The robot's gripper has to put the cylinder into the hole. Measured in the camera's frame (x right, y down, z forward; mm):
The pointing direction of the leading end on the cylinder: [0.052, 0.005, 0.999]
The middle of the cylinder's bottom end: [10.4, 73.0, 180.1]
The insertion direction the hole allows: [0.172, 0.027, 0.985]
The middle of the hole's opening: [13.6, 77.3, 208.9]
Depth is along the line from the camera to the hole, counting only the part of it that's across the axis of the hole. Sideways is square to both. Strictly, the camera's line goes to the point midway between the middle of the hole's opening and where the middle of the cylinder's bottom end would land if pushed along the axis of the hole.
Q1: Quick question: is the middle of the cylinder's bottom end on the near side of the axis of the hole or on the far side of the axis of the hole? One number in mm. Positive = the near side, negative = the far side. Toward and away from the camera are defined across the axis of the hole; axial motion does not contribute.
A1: 3.9
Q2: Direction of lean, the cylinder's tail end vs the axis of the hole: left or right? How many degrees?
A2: Right, 7°
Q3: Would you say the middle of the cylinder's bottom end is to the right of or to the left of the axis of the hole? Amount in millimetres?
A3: Right, 0.7 mm
